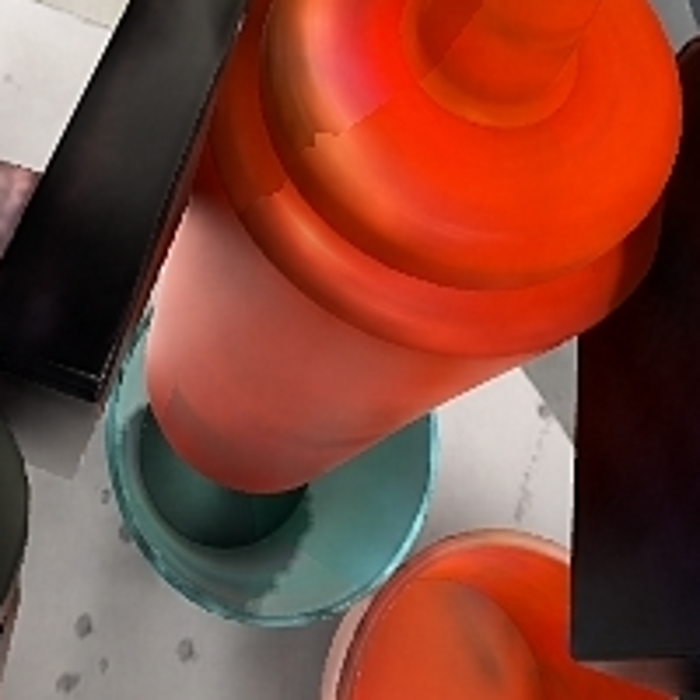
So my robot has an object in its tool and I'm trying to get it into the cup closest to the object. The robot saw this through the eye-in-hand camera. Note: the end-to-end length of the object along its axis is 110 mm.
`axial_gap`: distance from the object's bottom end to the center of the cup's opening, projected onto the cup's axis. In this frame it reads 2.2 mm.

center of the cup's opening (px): [276, 421]
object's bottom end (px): [261, 358]
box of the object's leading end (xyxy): [144, 240, 373, 493]
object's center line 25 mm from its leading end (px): [293, 329]
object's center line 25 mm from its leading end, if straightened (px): [291, 329]
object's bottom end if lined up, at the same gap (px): [279, 420]
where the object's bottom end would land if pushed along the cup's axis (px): [259, 360]

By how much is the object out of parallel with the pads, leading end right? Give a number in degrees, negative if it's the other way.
-3

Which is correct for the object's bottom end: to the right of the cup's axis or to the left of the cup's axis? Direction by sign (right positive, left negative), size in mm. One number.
-2.6

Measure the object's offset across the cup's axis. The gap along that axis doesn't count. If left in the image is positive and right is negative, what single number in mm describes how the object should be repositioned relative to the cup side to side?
-2.6 mm

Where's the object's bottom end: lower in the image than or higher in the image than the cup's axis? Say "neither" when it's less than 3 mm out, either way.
higher

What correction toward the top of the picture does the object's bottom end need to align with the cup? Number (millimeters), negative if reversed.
-8.1
